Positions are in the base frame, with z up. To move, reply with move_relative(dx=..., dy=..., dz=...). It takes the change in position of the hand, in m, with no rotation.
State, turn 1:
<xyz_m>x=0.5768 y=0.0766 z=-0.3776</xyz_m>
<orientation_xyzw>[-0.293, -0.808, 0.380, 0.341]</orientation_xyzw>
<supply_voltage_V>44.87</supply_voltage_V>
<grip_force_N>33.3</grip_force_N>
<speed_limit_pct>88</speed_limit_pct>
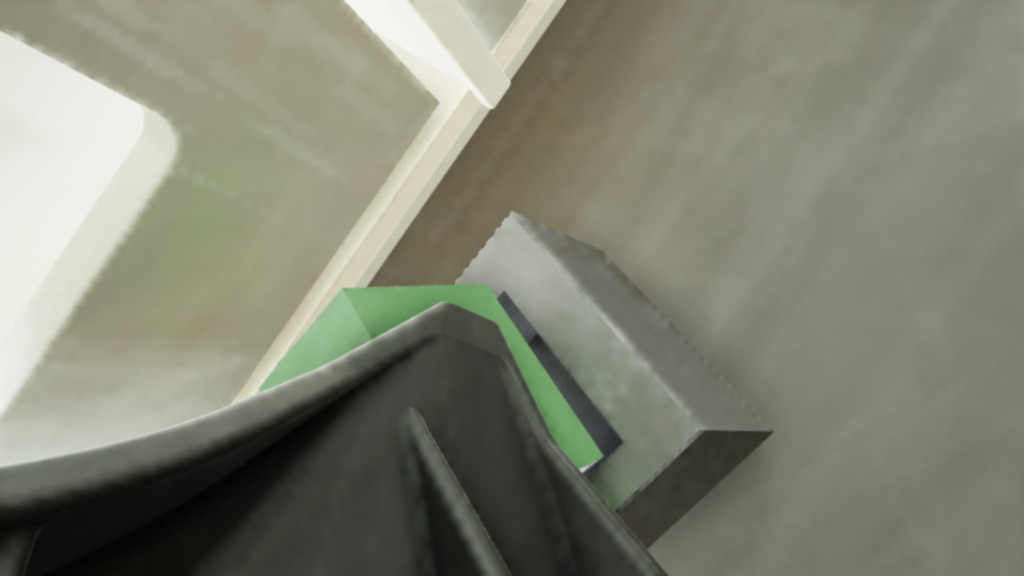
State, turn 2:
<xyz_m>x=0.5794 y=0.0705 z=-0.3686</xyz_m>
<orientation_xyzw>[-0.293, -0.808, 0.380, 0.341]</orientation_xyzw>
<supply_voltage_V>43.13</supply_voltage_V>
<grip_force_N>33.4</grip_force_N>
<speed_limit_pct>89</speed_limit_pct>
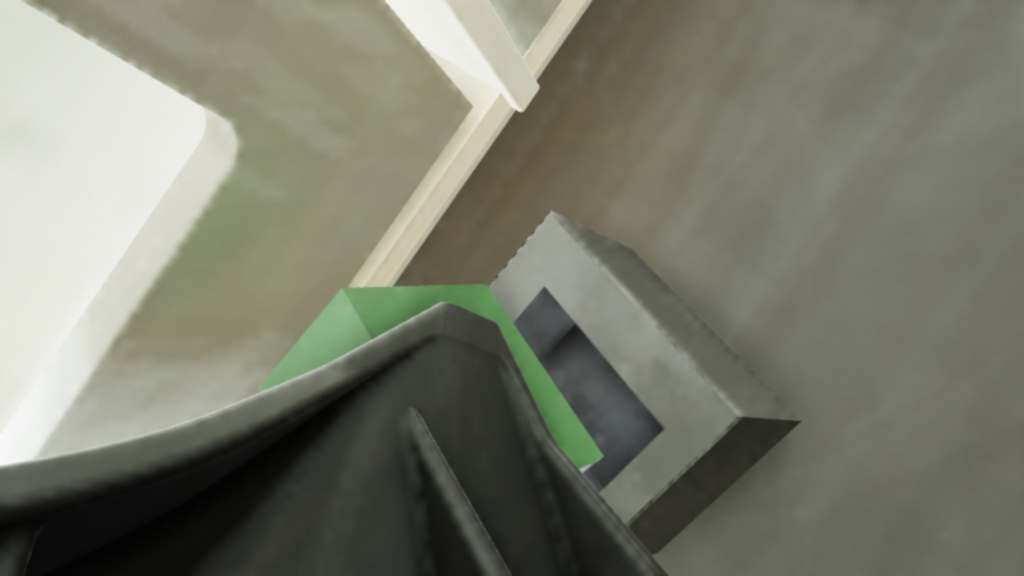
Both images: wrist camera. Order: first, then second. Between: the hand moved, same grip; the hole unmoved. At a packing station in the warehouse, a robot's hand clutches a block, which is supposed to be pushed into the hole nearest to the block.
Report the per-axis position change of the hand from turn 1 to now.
x=0.0026 y=-0.0061 z=0.0090
